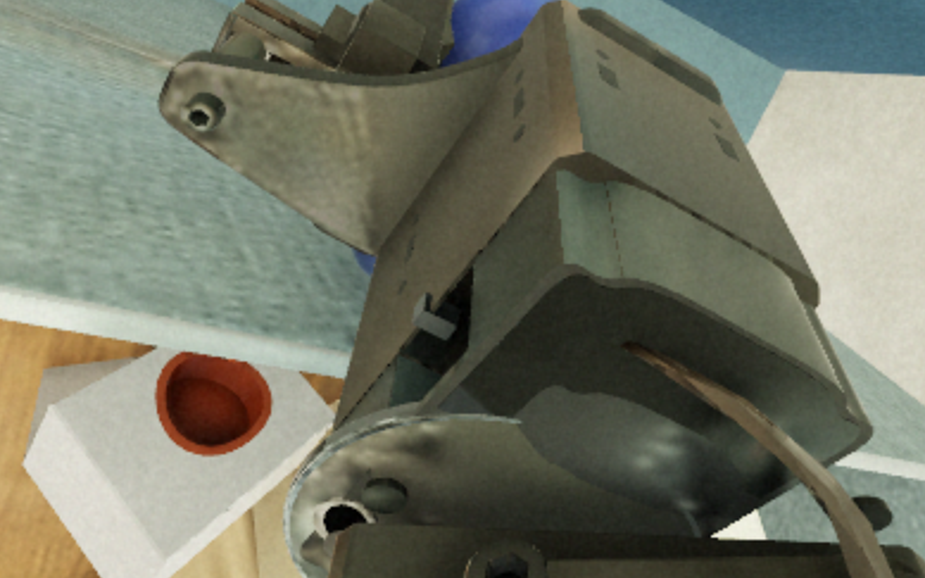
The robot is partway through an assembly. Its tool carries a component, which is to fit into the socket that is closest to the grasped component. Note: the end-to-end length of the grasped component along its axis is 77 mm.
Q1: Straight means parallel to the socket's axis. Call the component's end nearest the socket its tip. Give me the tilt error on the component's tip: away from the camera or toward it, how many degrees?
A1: Toward the camera, 16°
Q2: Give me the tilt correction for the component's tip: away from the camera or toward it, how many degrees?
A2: Away from the camera, 16°
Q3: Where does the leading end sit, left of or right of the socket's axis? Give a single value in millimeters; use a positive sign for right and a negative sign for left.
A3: +14.6
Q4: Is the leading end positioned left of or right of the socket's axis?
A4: Right
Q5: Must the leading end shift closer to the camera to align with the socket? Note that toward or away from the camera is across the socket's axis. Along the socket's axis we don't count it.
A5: No
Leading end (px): (371, 273)
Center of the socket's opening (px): (215, 398)
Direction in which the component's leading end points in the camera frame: [-0.53, 0.82, 0.23]
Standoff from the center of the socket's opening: 77.5 mm
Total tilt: 16°
